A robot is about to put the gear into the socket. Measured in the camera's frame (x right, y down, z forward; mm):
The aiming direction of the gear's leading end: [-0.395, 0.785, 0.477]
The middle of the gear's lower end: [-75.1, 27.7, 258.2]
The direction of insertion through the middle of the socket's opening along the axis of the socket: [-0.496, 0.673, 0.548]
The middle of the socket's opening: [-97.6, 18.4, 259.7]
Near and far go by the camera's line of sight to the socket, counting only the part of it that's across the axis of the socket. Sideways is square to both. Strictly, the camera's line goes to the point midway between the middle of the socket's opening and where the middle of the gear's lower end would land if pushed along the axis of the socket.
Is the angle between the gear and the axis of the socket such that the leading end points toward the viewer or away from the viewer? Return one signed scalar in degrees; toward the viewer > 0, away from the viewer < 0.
7

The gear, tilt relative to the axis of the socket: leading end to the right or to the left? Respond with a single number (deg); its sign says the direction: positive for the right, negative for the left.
7

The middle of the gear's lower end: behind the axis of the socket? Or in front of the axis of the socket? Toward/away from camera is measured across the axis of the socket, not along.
In front

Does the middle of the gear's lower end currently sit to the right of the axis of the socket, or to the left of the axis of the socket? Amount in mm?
23.2 mm right
